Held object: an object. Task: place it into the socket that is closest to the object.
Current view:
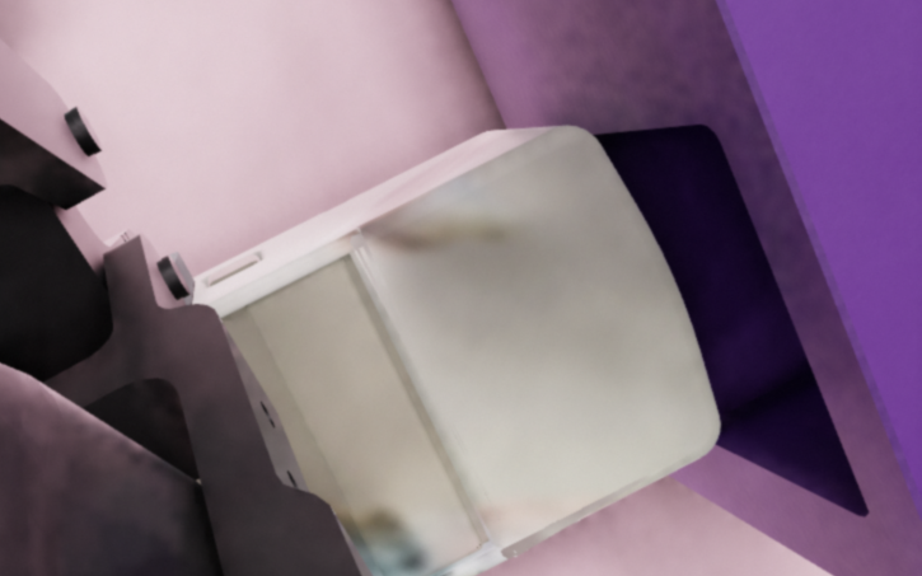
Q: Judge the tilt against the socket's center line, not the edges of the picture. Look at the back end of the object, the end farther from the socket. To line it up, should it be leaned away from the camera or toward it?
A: Toward it
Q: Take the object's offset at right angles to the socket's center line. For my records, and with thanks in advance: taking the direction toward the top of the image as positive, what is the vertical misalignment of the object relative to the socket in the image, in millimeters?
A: +11 mm
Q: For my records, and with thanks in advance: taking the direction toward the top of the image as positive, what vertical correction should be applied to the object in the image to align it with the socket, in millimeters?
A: -11 mm
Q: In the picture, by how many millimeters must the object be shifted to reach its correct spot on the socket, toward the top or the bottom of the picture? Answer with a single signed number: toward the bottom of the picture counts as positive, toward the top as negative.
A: +11 mm
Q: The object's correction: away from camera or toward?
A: Toward the camera.
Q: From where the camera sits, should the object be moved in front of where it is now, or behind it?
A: in front
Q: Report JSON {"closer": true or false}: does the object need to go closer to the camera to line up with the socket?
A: {"closer": true}
